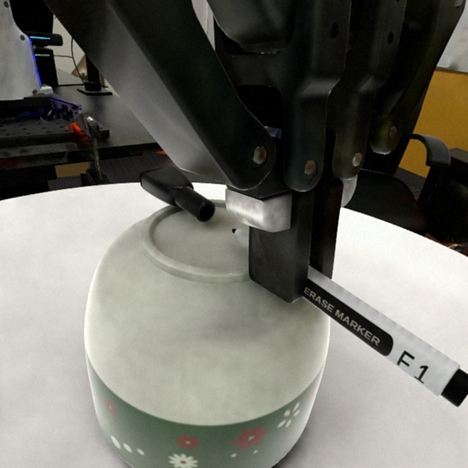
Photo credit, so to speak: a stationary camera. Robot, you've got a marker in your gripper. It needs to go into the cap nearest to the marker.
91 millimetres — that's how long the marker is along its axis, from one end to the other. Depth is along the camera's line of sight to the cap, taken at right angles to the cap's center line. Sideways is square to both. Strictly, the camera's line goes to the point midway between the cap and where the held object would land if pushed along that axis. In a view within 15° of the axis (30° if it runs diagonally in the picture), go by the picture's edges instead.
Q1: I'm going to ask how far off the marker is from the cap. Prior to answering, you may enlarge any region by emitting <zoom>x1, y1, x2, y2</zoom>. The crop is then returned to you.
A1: <zoom>170, 170, 270, 270</zoom>
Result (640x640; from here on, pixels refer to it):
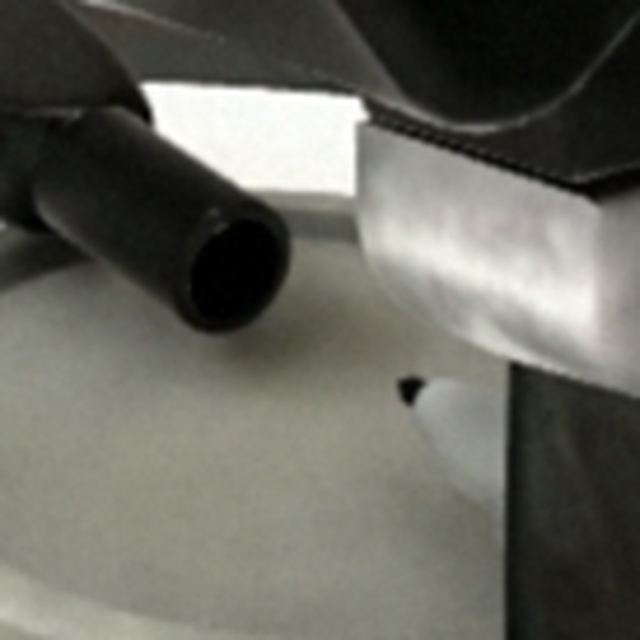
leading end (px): (396, 379)
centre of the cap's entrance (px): (235, 269)
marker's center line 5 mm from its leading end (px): (445, 413)
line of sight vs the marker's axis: 49°
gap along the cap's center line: 15.4 mm
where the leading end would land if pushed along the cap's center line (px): (257, 282)
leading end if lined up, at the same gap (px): (374, 366)

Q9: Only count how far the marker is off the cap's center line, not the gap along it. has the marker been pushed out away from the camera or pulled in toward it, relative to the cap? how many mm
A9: pushed out away from the camera, 2.5 mm
